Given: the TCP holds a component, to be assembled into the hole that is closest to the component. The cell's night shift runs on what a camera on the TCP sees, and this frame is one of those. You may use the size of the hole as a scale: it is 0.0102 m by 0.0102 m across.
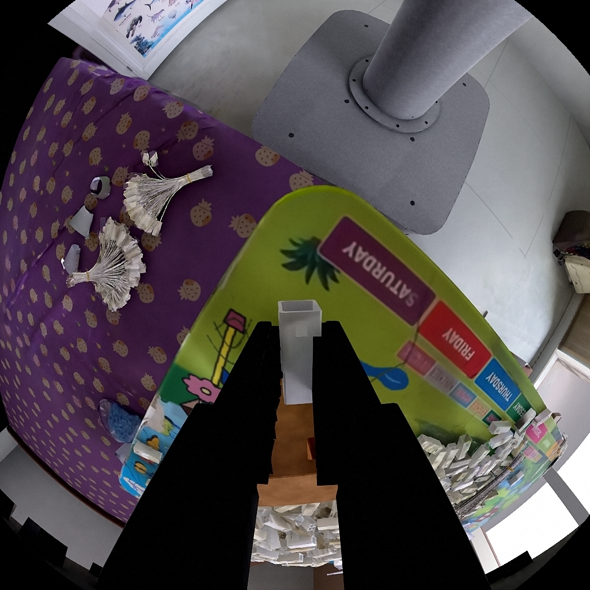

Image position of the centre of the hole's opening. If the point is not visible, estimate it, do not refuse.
(322, 446)
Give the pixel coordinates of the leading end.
(299, 394)
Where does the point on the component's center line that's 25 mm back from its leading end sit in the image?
(298, 309)
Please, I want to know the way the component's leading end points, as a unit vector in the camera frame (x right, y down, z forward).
[0.01, 0.97, 0.25]
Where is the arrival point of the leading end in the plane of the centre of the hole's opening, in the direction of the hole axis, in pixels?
(313, 448)
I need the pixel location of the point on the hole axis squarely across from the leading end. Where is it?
(310, 391)
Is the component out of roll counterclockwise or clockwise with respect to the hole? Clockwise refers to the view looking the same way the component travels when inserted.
counterclockwise
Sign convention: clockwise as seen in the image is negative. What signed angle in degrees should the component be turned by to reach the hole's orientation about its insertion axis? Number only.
-5.8
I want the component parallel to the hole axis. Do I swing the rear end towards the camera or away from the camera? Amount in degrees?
away, 1.5°
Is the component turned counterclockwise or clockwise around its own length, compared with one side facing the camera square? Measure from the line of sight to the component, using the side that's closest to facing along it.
counterclockwise
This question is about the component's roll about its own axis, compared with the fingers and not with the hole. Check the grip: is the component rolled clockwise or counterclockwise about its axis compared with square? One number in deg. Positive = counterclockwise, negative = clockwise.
+6.7
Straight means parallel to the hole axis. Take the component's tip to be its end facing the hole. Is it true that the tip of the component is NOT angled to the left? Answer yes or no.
no
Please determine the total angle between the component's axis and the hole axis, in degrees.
10.8°
